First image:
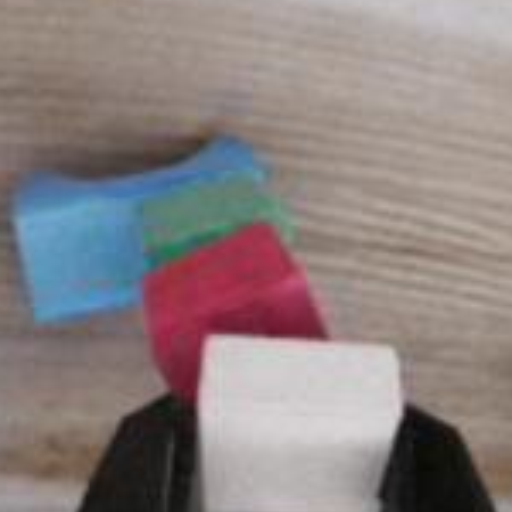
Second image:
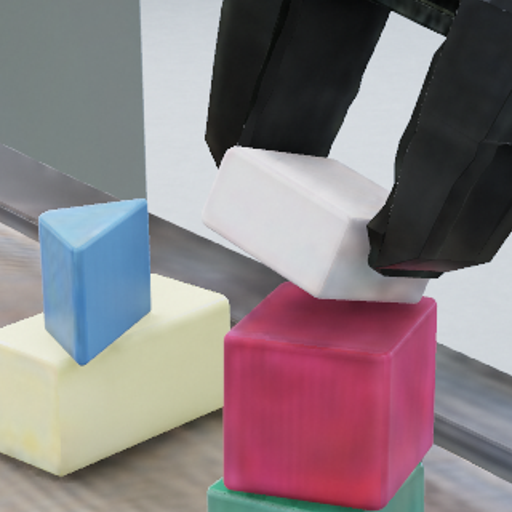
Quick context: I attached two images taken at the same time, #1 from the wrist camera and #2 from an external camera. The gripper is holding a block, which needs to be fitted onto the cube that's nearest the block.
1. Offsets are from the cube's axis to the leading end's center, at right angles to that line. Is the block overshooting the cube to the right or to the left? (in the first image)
right
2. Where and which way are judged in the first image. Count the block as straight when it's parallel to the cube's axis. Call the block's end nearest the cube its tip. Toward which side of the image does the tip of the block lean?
Right
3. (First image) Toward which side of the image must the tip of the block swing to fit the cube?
Left
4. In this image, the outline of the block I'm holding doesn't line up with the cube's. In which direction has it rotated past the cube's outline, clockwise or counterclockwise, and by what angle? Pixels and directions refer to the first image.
Clockwise, 23°.
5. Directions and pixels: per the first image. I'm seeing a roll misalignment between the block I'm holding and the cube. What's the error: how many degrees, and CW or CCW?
23° CW
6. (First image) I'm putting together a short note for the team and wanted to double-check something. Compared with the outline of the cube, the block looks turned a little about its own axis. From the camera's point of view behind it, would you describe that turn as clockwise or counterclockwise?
Clockwise
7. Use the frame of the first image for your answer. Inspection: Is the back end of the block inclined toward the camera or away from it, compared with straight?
The back end is inclined 12° away from the camera.
